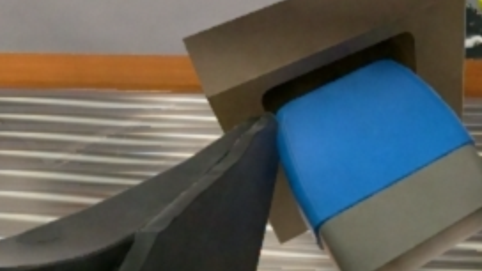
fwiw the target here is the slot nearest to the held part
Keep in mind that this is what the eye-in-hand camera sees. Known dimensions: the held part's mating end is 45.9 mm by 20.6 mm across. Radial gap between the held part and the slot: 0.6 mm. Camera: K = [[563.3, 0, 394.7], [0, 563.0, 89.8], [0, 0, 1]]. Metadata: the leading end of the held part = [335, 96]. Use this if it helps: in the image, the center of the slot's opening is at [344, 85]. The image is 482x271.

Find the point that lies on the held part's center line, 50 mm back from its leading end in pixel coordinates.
[429, 244]
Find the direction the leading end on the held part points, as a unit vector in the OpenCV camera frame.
[-0.51, -0.72, 0.48]
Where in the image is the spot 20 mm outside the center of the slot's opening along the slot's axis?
[375, 133]
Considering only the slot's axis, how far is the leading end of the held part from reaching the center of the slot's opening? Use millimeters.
2 mm
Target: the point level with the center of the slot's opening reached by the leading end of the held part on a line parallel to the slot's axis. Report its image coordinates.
[332, 92]
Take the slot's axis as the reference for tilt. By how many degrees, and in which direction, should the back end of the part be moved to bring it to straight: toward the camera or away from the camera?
9°, toward the camera
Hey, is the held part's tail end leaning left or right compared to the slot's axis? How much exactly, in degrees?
0 degrees
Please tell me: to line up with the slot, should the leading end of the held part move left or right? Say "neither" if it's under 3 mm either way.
Right
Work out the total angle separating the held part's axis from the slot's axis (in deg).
9 degrees
